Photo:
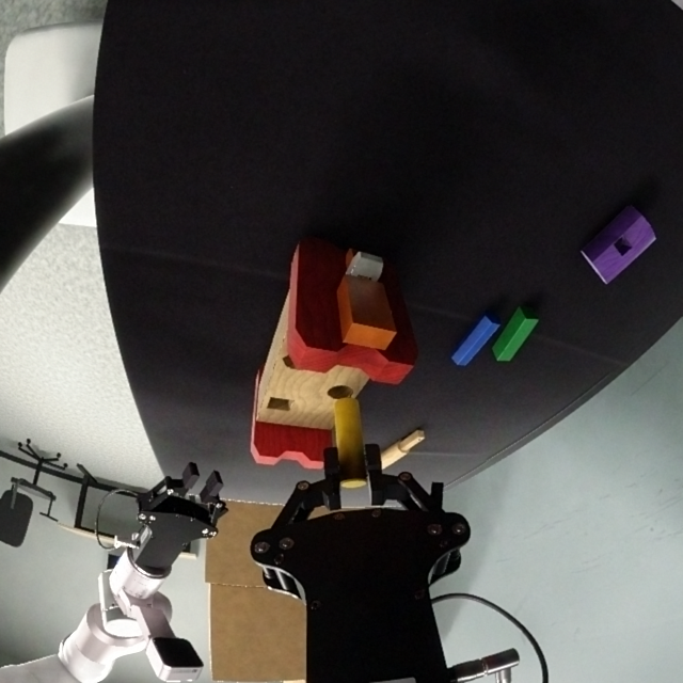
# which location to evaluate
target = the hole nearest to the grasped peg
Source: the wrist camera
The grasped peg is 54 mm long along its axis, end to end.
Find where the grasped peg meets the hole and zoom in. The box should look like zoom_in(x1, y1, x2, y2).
zoom_in(270, 350, 410, 490)
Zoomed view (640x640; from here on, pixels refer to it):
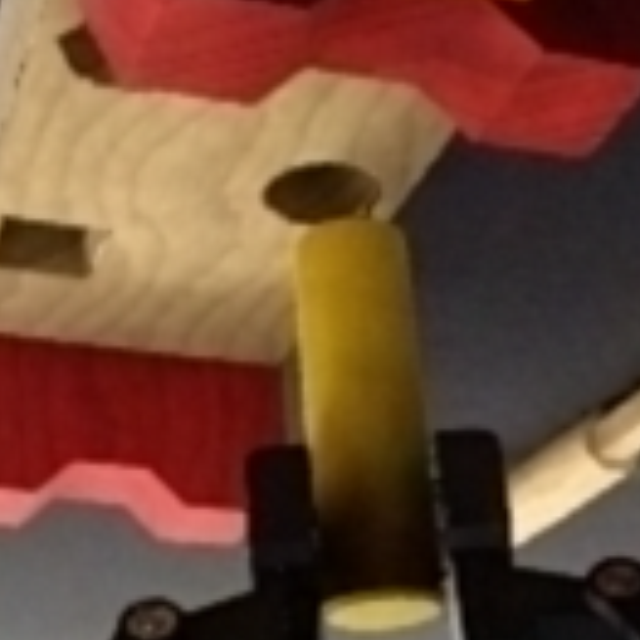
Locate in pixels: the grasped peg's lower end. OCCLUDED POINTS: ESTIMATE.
[348, 240]
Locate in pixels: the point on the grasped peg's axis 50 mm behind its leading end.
[381, 584]
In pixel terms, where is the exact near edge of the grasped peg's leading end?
[346, 212]
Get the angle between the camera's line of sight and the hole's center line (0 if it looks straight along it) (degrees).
58.3 degrees
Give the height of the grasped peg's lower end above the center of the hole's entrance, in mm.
6 mm
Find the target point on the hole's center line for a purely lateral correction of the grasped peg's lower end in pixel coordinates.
[324, 231]
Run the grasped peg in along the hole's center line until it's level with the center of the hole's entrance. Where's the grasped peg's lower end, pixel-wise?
[345, 203]
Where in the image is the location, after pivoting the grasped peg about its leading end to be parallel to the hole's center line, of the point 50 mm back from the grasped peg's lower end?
[378, 583]
